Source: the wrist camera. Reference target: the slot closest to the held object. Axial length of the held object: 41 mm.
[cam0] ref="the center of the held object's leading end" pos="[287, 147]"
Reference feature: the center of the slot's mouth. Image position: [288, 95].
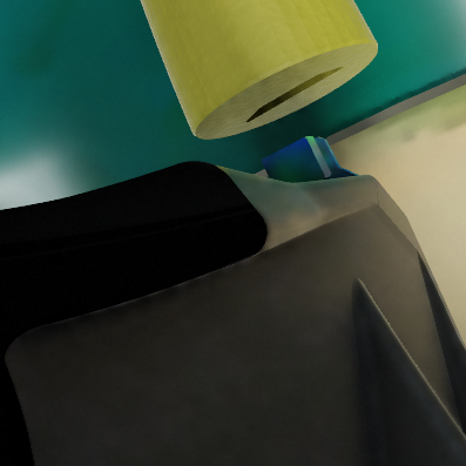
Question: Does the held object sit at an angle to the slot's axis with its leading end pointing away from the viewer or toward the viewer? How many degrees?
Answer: Toward, 1 degree

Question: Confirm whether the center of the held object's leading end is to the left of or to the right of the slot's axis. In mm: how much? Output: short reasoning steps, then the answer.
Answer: Leading end at [287, 147], slot at [288, 95]
Gap along the axis ≈ 9.3 mm
Pushed straight in, it lands at [264, 97]
Its miss has a component of 23.0 px to the left
Scale that way ≈ 5.68 px/mm
Offset = 23.0 / 5.68 = 4.0 mm
So: Left, 4.0 mm

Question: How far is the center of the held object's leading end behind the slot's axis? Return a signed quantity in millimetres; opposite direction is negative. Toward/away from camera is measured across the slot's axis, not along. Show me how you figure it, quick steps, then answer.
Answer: Leading end at [287, 147], slot at [288, 95]
Gap along the axis ≈ 9.3 mm
Pushed straight in, it lands at [264, 97]
Its miss has a component of 8.2 px toward the viewer
Scale that way ≈ 1.22 px/mm
Offset = 8.2 / 1.22 = 6.7 mm
So: -6.7

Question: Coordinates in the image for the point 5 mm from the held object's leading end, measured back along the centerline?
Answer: [300, 174]

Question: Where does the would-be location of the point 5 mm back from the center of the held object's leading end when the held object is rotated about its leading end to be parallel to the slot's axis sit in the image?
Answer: [300, 174]

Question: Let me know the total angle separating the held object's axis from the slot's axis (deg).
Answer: 1 degree
